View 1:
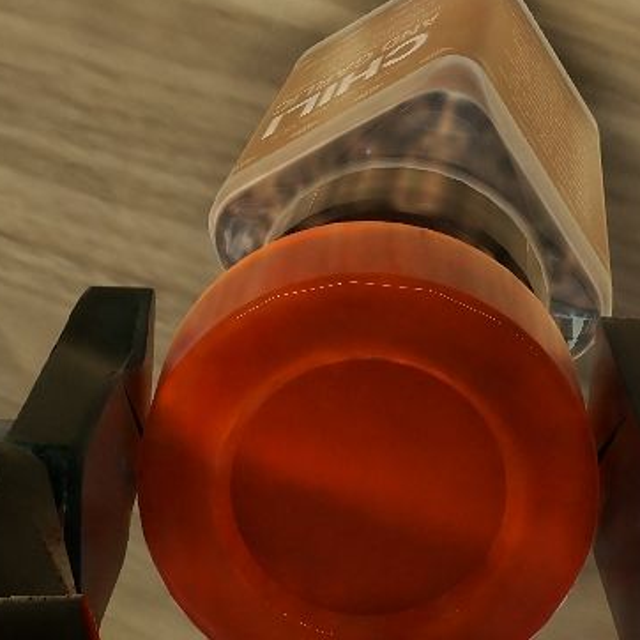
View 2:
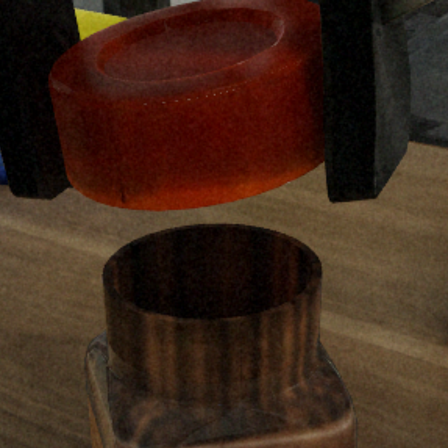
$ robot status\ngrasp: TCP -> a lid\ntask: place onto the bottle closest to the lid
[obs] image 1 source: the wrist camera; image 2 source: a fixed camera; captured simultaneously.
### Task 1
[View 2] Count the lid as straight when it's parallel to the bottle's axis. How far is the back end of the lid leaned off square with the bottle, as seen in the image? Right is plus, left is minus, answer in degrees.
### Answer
-7°

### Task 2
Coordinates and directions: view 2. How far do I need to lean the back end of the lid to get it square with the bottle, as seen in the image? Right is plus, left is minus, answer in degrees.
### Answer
7°

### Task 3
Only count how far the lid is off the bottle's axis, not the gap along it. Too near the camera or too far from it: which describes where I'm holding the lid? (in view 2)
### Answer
Too near the camera.

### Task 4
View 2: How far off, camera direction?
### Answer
2 mm too close to the camera.

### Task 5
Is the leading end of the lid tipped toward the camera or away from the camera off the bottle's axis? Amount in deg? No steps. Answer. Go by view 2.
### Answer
away, 3°
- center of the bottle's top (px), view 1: x=389, y=346
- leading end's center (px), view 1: x=367, y=426
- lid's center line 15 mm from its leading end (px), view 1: x=366, y=491
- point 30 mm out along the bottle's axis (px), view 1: x=358, y=477
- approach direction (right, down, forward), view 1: [0.15, -0.30, 0.94]
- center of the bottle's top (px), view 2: x=211, y=269
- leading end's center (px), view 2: x=204, y=144
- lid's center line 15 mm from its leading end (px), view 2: x=189, y=51
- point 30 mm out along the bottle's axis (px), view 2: x=207, y=95
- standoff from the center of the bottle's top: 23 mm
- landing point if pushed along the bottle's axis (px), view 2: x=207, y=273
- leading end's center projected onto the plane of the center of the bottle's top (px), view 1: x=390, y=332

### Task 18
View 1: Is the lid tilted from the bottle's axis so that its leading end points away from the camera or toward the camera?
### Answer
away

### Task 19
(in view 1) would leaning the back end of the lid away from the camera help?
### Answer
yes
